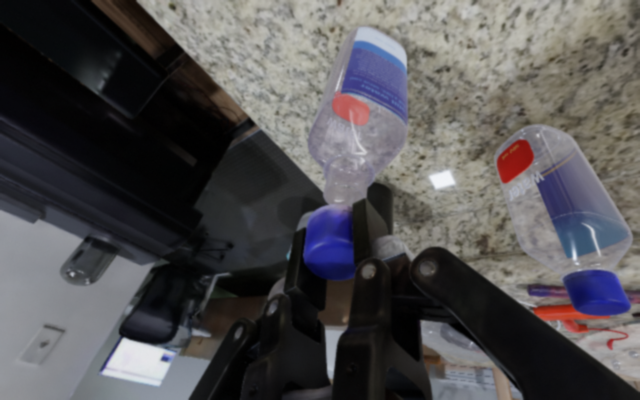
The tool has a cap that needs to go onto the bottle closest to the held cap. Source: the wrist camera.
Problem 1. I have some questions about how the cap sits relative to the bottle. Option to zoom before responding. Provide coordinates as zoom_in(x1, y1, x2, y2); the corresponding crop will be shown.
zoom_in(230, 130, 400, 300)
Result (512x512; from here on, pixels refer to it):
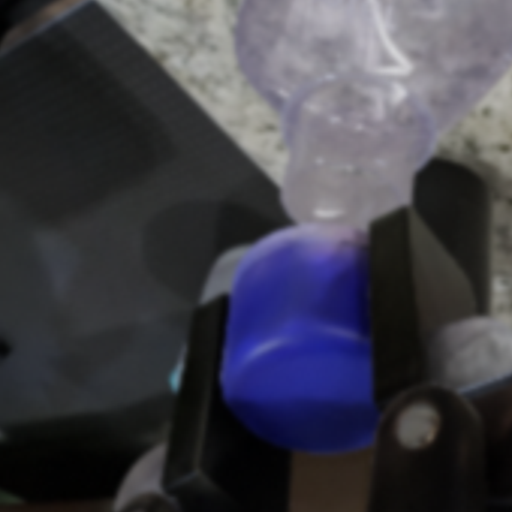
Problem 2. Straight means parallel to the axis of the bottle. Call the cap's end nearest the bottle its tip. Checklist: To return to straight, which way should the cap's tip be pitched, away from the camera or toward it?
The tip should be pitched 14° toward the camera.
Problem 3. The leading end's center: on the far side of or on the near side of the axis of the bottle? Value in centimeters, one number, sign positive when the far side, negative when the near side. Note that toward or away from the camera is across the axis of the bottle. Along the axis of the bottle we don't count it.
-0.43
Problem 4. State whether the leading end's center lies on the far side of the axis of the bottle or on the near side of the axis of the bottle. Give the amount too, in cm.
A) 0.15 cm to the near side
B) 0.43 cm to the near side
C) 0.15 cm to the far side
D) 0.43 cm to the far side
B
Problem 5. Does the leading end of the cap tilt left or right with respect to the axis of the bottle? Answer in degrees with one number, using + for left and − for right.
6
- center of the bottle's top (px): (344, 203)
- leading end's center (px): (321, 291)
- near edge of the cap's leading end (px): (331, 222)
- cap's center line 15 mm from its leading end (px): (320, 358)
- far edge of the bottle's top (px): (337, 241)
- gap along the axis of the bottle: 2.35 cm
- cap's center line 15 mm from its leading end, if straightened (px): (307, 370)
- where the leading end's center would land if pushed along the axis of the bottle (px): (341, 188)
